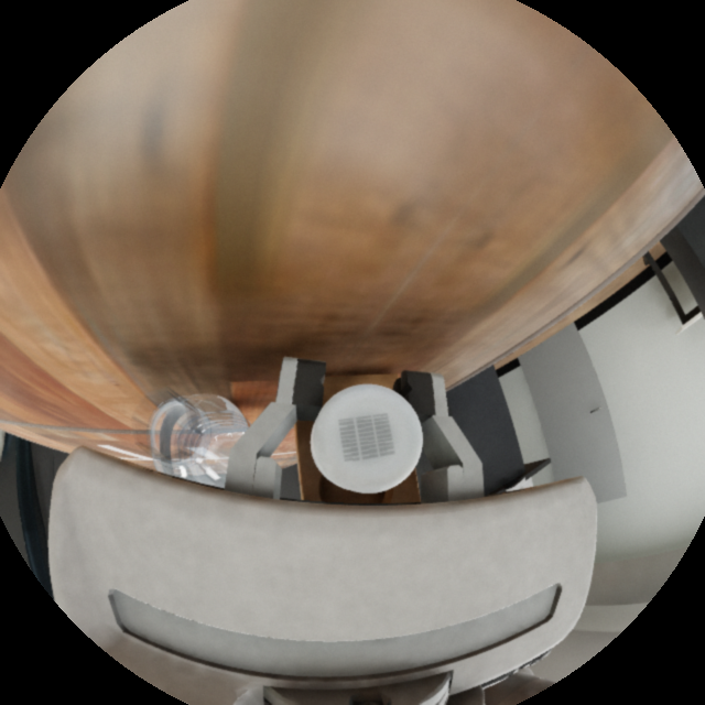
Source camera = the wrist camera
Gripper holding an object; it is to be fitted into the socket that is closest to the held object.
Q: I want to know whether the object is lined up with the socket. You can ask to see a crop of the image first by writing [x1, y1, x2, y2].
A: [230, 350, 440, 560]
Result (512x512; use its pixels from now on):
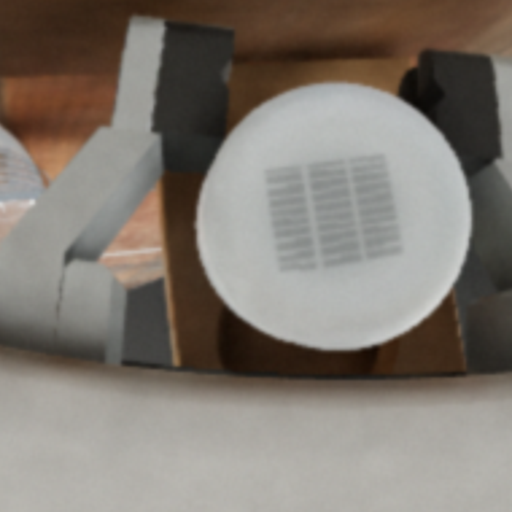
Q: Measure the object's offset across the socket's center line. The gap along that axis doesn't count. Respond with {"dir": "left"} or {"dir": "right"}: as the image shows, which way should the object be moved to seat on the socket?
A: {"dir": "right"}
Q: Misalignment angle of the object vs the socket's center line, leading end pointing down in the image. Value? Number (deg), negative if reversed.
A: -3
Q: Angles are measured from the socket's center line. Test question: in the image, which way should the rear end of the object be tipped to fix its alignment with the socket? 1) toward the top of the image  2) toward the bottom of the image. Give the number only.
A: 1
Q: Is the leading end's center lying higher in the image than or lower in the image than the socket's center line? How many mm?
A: 17 mm higher
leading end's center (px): [315, 226]
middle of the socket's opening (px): [311, 336]
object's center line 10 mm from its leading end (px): [330, 219]
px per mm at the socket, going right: 5.2
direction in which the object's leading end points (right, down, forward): [-0.17, 0.41, 0.90]
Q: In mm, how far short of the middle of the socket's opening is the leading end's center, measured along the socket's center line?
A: Can't tell exactly when looking along the axis: about 32 to 46 mm. A look from the side would settle it.
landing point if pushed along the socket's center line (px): [270, 248]
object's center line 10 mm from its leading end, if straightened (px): [334, 215]
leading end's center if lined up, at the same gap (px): [370, 344]
